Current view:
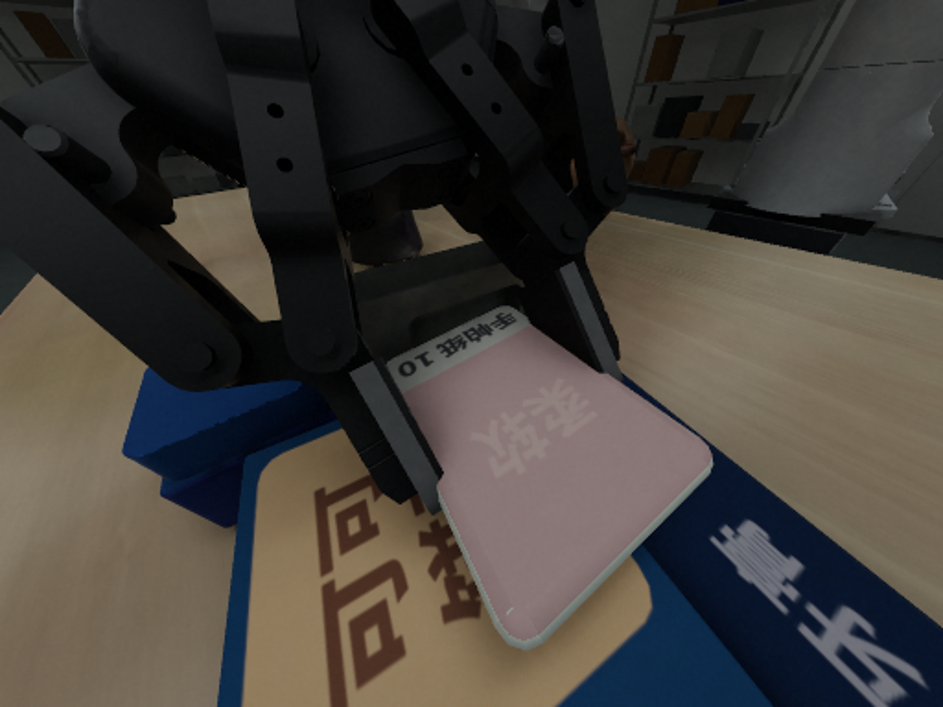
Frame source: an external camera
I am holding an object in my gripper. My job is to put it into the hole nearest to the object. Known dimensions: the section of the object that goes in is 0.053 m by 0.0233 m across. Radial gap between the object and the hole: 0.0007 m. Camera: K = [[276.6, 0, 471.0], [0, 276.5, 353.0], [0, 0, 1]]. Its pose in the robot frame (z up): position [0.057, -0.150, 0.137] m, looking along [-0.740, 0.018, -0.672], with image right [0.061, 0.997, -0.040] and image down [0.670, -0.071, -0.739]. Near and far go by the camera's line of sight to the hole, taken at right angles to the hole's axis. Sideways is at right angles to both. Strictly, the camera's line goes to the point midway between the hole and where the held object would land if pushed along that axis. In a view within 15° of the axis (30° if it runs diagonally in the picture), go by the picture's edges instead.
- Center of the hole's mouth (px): (470, 323)
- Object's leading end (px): (452, 349)
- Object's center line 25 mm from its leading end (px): (487, 393)
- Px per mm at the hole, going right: 2.3
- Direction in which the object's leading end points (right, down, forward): [-0.50, -0.58, 0.64]
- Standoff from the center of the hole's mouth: 13.2 mm
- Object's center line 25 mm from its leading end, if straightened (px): (487, 392)
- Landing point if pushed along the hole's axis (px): (437, 331)
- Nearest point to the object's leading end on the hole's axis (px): (487, 339)
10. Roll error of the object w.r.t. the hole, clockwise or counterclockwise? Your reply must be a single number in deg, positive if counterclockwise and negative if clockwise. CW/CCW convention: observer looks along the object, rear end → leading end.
7
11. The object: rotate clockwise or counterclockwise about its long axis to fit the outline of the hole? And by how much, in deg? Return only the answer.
7 degrees clockwise
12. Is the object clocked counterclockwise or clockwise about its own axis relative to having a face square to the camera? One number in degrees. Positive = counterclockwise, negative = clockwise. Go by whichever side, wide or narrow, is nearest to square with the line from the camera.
-16
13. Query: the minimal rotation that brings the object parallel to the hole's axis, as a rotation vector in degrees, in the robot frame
[1, -1, 0]
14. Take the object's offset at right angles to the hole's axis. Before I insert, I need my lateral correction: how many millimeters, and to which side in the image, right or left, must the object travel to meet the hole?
12.6 mm, right
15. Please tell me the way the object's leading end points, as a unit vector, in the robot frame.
[-0.90, -0.44, 0.02]
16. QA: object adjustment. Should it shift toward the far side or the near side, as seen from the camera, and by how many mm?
Far side, 9.5 mm
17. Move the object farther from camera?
Yes
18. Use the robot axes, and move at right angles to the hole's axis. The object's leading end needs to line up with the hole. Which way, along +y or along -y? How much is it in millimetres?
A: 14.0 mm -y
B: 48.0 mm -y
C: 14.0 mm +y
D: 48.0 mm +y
C
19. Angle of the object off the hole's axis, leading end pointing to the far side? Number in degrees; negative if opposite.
-1
